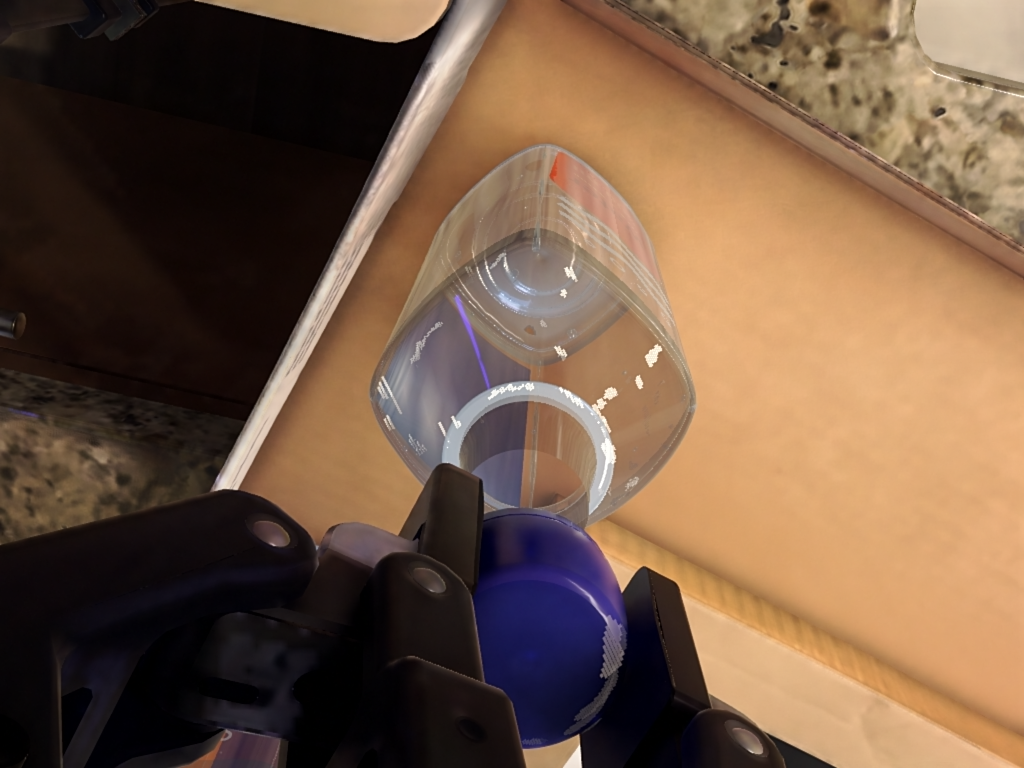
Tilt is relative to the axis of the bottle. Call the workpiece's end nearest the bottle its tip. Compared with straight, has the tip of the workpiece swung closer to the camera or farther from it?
farther
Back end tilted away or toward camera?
toward
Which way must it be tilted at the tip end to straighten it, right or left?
right
